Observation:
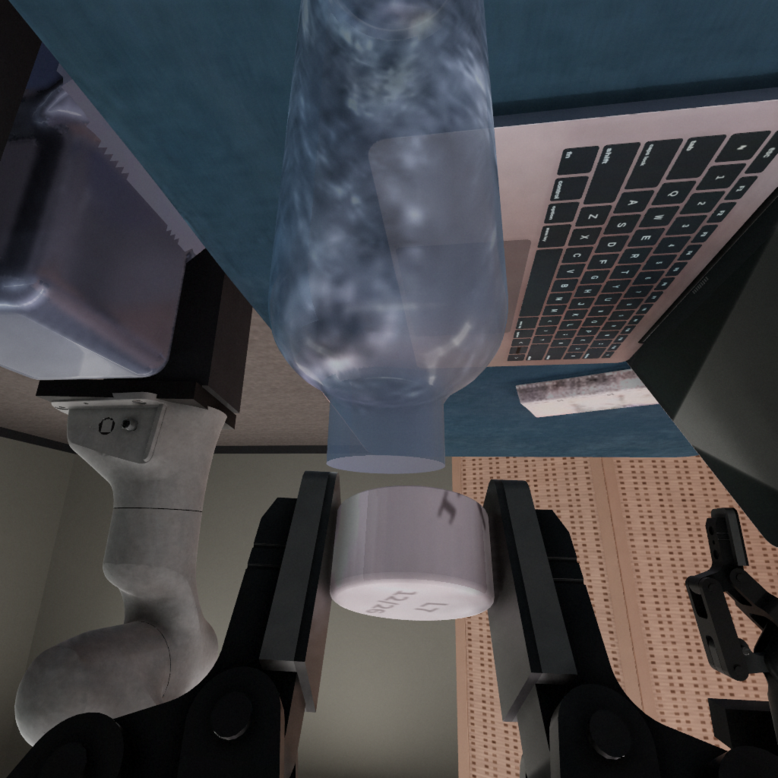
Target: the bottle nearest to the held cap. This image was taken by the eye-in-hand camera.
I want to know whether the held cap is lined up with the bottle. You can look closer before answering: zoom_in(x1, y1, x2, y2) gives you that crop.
zoom_in(280, 360, 570, 650)
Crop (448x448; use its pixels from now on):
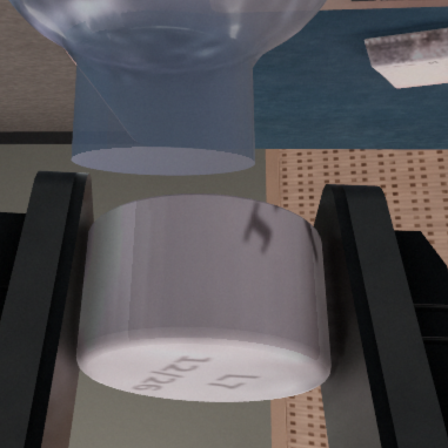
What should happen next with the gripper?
Tilt the held cap's back end 19° farther from the camera, pivoting on its leading end. Move the held cap 5.9 mm left and 1.4 mm closer to the camera. Then slide it straight on.
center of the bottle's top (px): (162, 162)
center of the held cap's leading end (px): (203, 243)
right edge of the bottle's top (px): (255, 164)
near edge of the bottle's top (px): (160, 146)
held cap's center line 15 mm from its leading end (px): (201, 357)
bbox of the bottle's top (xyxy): [72, 147, 255, 175]
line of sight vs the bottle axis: 81°
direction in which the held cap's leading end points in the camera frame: [0.05, -0.79, 0.61]
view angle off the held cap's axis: 68°
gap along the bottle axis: 10.9 mm
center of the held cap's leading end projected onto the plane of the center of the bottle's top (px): (204, 165)
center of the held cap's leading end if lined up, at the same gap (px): (161, 242)
